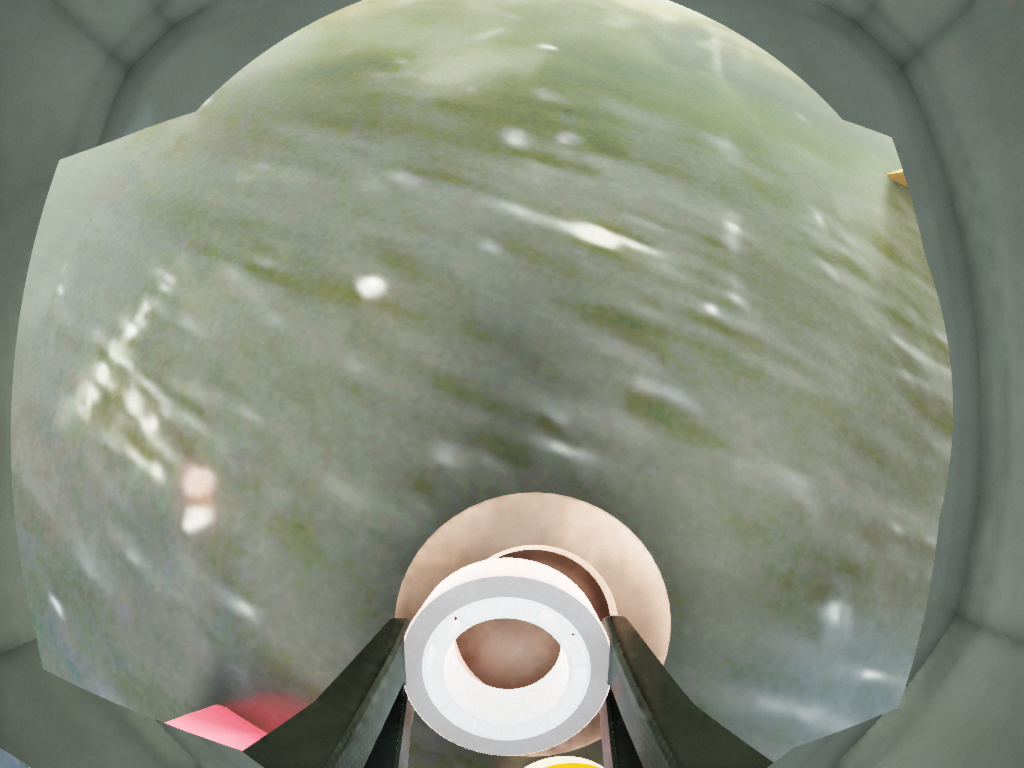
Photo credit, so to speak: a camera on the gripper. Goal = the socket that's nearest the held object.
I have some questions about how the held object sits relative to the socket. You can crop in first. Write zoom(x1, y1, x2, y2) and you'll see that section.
zoom(310, 328, 750, 768)
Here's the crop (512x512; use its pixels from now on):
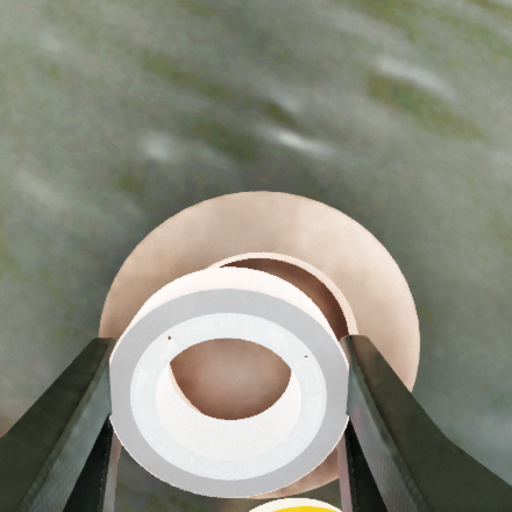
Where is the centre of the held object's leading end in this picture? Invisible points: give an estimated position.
(230, 367)
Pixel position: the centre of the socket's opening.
(261, 346)
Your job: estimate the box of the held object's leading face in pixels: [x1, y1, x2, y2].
[124, 267, 337, 455]
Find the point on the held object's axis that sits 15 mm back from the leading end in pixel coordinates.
(228, 397)
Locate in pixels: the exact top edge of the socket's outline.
(260, 252)
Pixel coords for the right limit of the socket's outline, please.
(358, 342)
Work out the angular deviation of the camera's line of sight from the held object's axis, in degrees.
22 degrees
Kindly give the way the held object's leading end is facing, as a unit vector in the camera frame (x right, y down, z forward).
[0.01, 0.18, 0.98]
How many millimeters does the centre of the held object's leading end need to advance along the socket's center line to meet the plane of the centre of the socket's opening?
Unclear when looking along the axis: probably 9 to 23 mm. A look from the side would help.
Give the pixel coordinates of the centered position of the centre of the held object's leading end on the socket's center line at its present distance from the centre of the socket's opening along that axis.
(265, 349)
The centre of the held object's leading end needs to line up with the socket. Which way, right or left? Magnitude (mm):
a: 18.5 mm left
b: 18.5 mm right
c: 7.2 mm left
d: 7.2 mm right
d
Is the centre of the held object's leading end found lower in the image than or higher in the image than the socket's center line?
lower
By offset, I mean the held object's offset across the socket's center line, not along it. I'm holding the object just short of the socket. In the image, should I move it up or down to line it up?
up
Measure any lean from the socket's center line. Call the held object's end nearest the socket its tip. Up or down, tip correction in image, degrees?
Down 18°
